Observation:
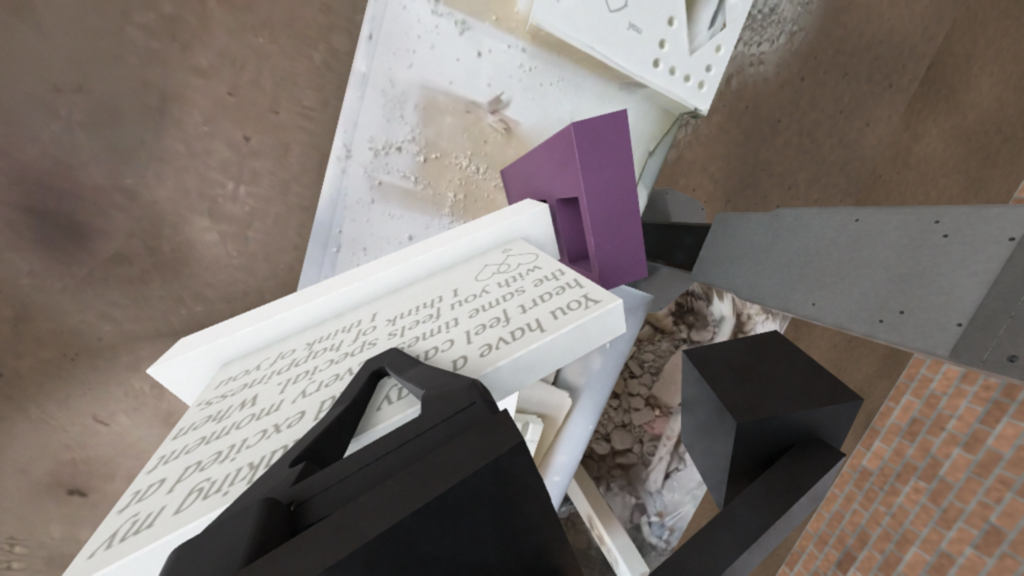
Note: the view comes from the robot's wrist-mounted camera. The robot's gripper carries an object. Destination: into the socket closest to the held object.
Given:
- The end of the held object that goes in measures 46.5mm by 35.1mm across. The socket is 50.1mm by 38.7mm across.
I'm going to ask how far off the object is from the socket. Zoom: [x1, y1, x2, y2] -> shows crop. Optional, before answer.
[360, 60, 650, 350]
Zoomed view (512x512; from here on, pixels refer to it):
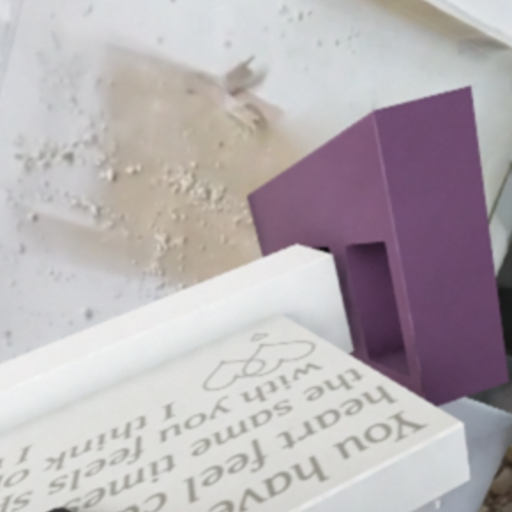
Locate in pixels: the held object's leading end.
[325, 296]
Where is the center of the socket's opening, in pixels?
[327, 298]
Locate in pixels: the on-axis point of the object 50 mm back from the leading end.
[228, 338]
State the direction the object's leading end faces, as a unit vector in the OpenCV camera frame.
[0.89, -0.42, 0.21]
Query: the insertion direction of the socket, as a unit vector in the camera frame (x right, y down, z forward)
[0.94, -0.31, 0.14]
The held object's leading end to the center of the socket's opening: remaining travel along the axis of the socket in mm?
5.8 mm
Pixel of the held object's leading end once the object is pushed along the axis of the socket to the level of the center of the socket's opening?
[337, 293]
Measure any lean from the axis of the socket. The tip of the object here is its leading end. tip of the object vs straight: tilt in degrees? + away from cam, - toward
+5°
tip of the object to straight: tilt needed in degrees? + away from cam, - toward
-5°
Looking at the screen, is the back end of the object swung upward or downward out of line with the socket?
downward
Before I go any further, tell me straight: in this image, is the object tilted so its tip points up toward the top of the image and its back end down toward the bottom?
Yes
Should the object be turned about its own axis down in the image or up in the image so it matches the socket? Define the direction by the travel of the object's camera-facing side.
up
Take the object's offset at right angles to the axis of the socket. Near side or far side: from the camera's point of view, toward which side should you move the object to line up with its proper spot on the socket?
Far side
